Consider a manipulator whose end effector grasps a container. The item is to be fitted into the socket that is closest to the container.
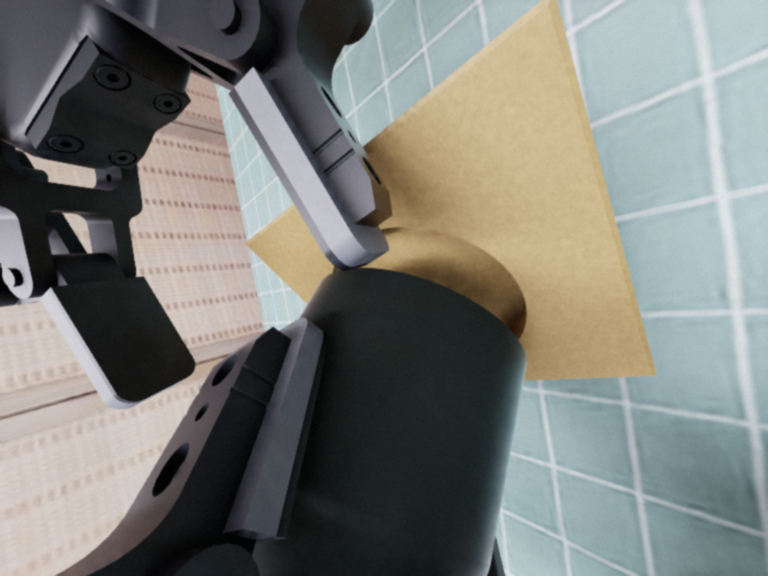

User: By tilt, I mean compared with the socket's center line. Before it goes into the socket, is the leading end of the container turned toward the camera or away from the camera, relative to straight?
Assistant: toward

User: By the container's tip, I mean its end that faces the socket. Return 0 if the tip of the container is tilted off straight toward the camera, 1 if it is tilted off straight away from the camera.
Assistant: 0

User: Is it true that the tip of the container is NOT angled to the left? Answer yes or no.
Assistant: yes

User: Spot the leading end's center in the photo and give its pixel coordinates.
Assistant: (409, 340)

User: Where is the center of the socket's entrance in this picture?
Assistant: (418, 311)

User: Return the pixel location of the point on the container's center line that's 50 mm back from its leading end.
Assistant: (348, 499)

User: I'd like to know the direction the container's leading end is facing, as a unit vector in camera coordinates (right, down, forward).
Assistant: [0.38, -0.76, 0.53]

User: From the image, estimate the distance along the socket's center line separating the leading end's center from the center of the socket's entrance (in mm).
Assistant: 15.2 mm

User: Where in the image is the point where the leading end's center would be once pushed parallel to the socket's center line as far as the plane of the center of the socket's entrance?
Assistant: (419, 310)
